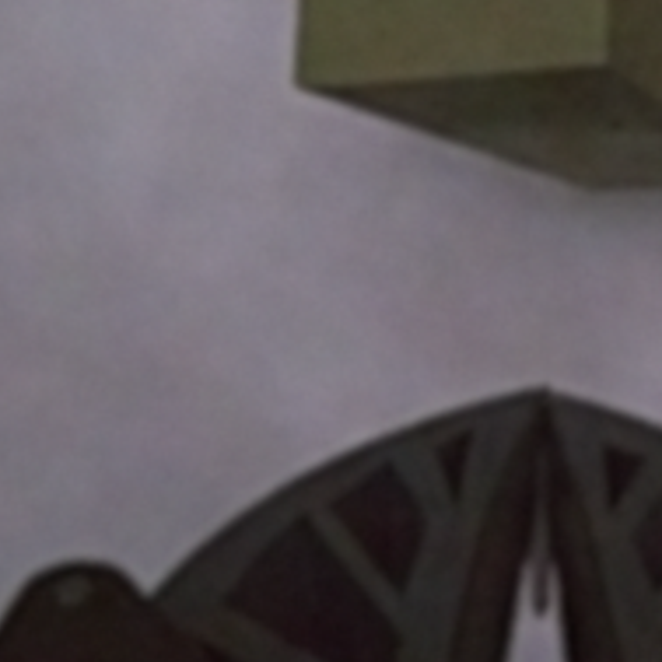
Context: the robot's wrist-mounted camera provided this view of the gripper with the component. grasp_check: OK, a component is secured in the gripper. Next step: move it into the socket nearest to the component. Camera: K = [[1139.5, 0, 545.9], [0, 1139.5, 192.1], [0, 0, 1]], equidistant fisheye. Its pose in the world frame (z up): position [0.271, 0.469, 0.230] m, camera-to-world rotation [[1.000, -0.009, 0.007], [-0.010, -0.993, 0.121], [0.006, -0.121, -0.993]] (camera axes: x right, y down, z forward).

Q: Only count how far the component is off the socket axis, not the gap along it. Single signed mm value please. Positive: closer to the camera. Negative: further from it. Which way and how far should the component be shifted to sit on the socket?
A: -6.7

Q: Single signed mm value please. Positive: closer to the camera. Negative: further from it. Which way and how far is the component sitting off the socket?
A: 6.7

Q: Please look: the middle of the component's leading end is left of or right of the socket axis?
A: Left

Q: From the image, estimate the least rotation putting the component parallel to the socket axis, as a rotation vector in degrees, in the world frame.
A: [0, 0, 0]

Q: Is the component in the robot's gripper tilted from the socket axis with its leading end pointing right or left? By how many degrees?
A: 0°
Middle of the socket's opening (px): (566, 85)
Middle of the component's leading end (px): (544, 396)
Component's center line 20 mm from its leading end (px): (540, 577)
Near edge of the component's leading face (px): (544, 397)
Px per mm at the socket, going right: 8.6
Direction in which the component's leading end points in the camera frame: [0.02, -0.99, 0.12]
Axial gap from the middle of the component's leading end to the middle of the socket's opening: 35.5 mm
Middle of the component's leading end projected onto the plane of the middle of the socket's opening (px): (550, 72)
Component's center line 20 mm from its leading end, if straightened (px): (540, 577)
